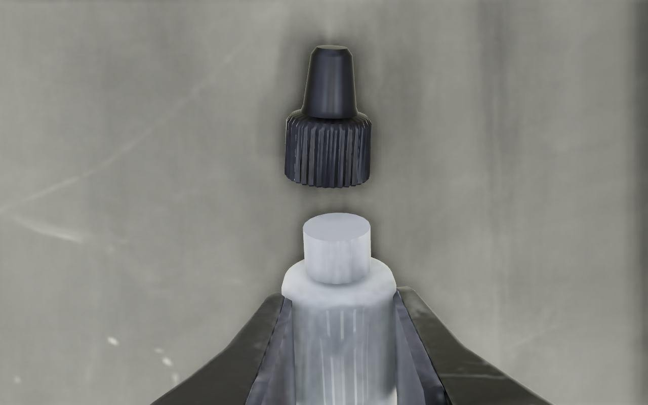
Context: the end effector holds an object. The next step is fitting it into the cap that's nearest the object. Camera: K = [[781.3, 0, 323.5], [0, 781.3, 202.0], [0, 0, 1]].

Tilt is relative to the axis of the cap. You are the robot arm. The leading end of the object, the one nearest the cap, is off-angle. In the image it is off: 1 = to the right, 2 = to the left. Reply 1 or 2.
2

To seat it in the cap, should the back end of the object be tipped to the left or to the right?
left

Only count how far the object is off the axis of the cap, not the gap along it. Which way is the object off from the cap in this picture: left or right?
right

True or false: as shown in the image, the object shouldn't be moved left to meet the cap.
False

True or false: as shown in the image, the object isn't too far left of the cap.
True

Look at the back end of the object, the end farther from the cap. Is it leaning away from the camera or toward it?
Away

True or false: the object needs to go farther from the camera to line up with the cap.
True

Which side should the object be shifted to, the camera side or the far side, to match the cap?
The far side, 9.7 mm.
